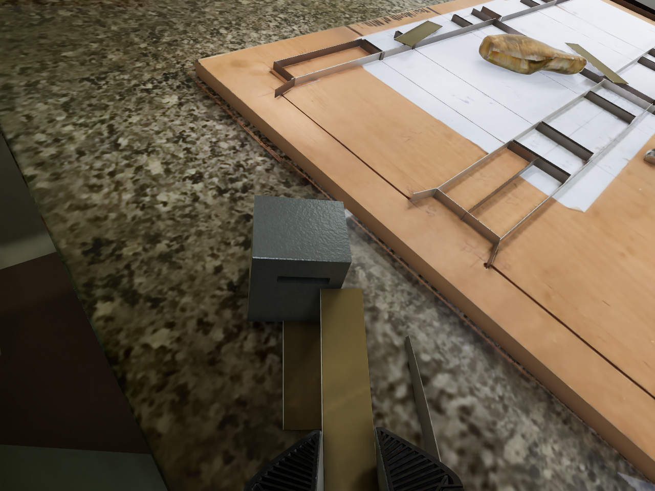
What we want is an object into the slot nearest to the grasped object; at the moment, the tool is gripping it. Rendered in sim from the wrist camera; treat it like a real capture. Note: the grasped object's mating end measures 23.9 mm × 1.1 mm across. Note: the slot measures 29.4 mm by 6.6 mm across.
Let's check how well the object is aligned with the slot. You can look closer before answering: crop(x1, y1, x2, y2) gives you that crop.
crop(230, 260, 430, 460)
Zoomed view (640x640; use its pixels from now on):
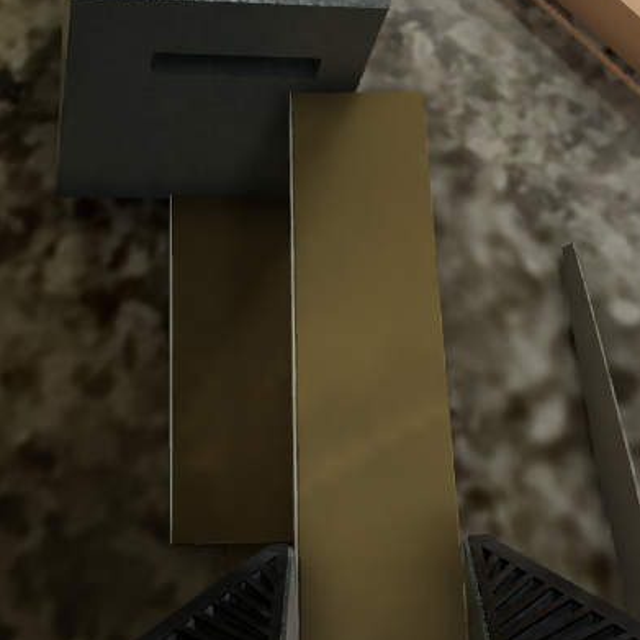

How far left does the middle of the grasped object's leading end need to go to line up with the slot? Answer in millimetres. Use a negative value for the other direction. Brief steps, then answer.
Leading end at (355, 93), slot at (235, 66)
Gap along the axis ≈ 1.9 mm
Pushed straight in, it lands at (354, 84)
Its miss has a component of 116.5 px right
Scale that way ≈ 5.68 px/mm
Offset = 116.5 / 5.68 = 20.5 mm
So: 20.5

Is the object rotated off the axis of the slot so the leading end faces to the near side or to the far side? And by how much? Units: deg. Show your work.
If it were straight, the object would be seen about 59° from end-on
It's seen about 59° from end-on
Its rear end leans 59 - 59 = 0°
So: 0°

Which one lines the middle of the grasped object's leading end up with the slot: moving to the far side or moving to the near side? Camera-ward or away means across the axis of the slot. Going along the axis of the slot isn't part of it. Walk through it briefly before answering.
Leading end at (355, 93), slot at (235, 66)
Gap along the axis ≈ 1.9 mm
Pushed straight in, it lands at (354, 84)
Its miss has a component of 29.1 px to the far side
Scale that way ≈ 3.06 px/mm
Offset = 29.1 / 3.06 = 9.5 mm
So: Near side

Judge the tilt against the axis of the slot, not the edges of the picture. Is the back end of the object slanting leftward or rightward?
It slants leftward.

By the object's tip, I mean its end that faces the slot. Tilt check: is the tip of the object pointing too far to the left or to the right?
right

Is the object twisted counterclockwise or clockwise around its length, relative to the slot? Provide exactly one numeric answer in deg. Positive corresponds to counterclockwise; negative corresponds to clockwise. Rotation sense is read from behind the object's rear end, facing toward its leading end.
11

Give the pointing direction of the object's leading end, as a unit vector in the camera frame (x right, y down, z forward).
[-0.02, -0.79, 0.61]

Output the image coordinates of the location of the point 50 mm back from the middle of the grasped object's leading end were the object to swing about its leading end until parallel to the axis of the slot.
(389, 368)

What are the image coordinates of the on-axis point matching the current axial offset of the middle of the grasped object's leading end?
(236, 75)
